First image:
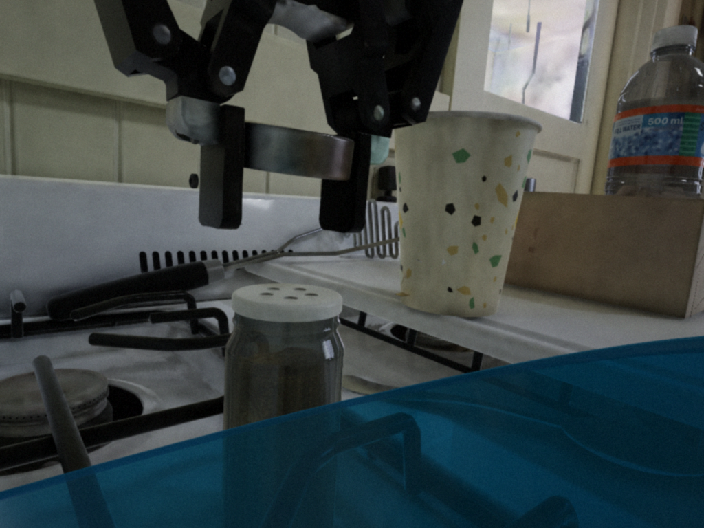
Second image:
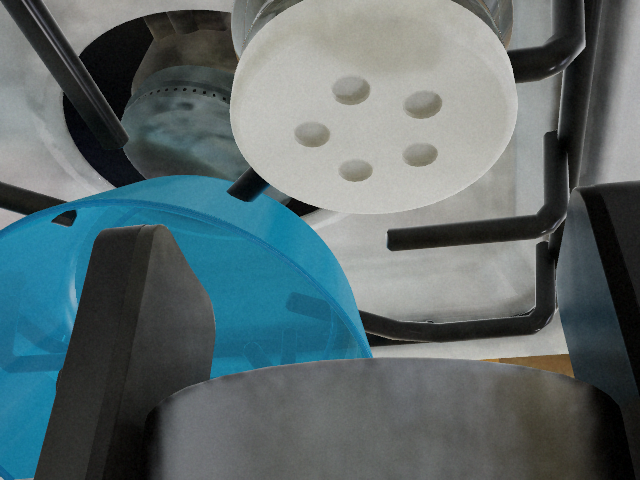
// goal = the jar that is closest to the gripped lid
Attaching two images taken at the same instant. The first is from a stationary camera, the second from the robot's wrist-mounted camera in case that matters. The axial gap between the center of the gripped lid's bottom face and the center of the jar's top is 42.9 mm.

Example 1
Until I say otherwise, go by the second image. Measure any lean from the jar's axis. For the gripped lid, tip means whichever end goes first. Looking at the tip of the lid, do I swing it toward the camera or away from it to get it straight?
Away

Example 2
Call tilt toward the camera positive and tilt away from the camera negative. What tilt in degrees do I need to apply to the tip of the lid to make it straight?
-6.6°

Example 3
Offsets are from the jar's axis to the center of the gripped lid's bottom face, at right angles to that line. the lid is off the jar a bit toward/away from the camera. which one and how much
toward, 4 mm

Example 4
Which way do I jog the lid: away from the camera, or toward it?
away

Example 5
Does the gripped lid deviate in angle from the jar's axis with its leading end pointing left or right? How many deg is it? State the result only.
Left, 1.1°

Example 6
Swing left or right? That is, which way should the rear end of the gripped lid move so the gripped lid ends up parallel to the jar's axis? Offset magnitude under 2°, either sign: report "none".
none
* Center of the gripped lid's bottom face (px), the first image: x=288, y=171
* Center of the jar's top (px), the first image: x=288, y=292
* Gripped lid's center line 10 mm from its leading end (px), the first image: x=291, y=143
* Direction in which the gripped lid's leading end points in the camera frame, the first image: [-0.14, 0.97, 0.22]
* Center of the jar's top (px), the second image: x=371, y=133
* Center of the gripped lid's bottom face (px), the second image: x=377, y=427
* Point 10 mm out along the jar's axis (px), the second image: x=373, y=189
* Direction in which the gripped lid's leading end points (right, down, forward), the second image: [0.00, -0.88, 0.47]
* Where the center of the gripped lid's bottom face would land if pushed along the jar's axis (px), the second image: x=370, y=109
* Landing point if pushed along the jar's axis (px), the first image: x=283, y=290

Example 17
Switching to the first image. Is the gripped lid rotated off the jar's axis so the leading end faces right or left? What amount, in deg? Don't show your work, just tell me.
Left, 3.6°

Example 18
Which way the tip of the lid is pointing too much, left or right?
It points too much to the left.
